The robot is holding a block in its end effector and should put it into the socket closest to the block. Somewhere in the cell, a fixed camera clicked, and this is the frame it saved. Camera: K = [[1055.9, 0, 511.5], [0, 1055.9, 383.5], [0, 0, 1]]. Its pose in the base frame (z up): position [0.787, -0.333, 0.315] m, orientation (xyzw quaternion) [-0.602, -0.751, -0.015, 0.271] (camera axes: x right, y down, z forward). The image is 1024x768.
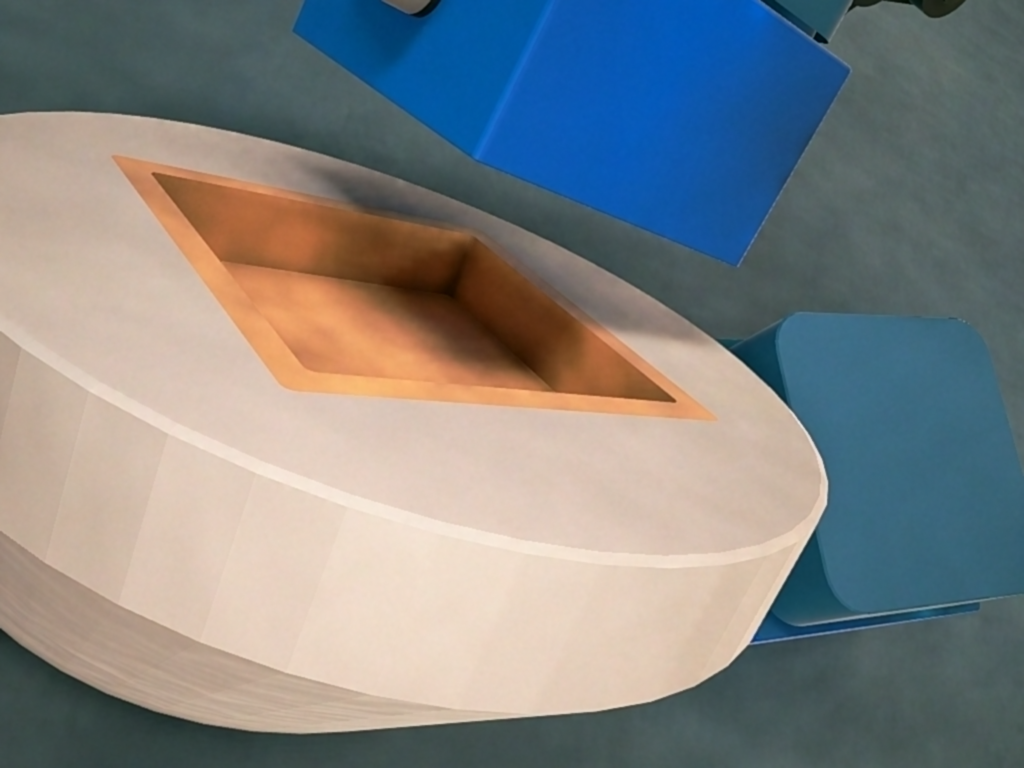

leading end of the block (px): (514, 149)
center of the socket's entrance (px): (411, 285)
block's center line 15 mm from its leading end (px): (555, 68)
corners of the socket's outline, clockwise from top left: (148, 170), (473, 235), (680, 403), (306, 371)
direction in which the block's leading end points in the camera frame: [-0.45, 0.85, 0.28]
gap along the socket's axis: 21 mm
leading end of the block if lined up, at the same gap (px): (458, 159)
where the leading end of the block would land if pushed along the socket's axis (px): (472, 258)
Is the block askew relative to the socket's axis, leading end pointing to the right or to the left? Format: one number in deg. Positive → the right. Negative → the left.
-5.4
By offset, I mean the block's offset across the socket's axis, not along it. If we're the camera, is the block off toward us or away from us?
away from us
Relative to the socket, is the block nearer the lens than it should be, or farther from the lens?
Farther
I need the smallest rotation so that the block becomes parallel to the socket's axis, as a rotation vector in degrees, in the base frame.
[4, 2, 4]
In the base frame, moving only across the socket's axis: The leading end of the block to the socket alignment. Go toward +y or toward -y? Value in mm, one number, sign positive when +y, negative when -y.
-15
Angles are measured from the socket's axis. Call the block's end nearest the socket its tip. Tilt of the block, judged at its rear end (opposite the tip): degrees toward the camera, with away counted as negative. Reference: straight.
-3.8°
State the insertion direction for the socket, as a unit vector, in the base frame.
[0.70, 0.03, -0.72]
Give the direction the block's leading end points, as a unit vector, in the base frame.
[0.72, -0.07, -0.69]
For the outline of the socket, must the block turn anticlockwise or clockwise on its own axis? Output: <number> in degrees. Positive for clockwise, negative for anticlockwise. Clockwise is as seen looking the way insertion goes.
1.3
